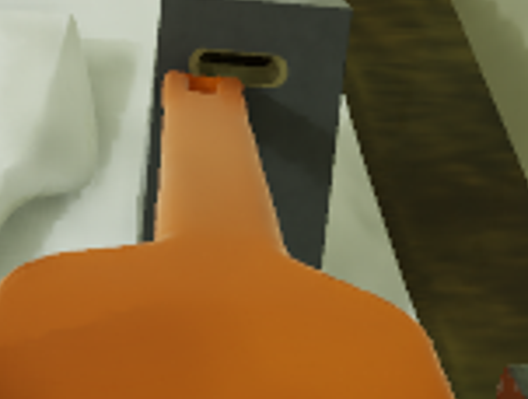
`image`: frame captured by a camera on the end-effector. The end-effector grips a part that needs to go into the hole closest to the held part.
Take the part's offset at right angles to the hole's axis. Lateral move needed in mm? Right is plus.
10 mm

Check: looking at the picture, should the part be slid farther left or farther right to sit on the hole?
Farther right

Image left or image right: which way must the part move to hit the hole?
Image right

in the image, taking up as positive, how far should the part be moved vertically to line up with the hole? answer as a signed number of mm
+4 mm
